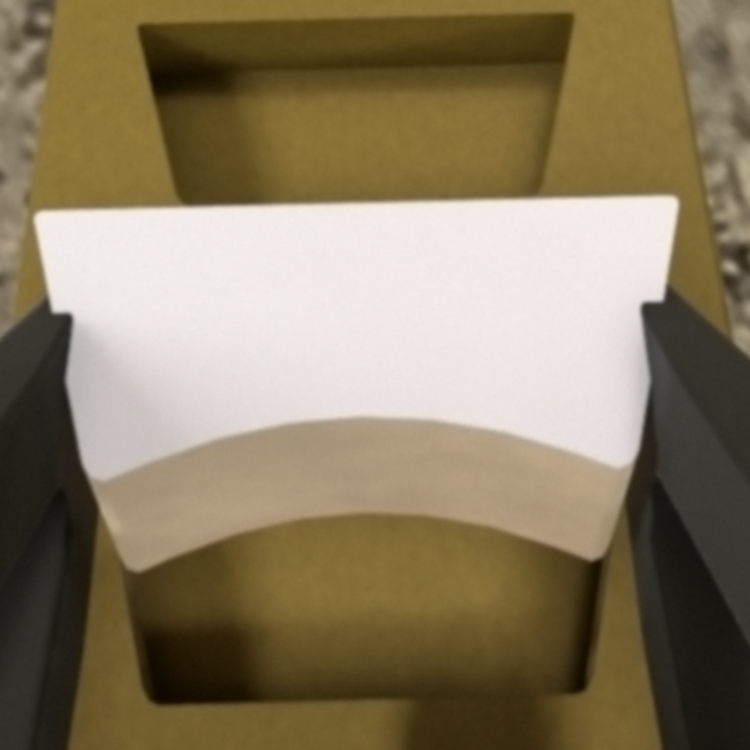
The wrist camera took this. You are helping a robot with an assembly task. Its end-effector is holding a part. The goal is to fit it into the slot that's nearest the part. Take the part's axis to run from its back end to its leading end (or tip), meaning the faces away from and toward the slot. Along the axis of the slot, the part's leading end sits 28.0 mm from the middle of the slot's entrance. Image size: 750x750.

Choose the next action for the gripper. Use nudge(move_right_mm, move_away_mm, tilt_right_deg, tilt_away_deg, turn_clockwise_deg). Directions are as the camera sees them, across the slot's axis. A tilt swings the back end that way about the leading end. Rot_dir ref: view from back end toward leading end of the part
nudge(-0.4, -0.8, 0, -2, 0)
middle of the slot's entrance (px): x=365, y=555
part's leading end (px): x=362, y=434
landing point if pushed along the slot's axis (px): x=369, y=545
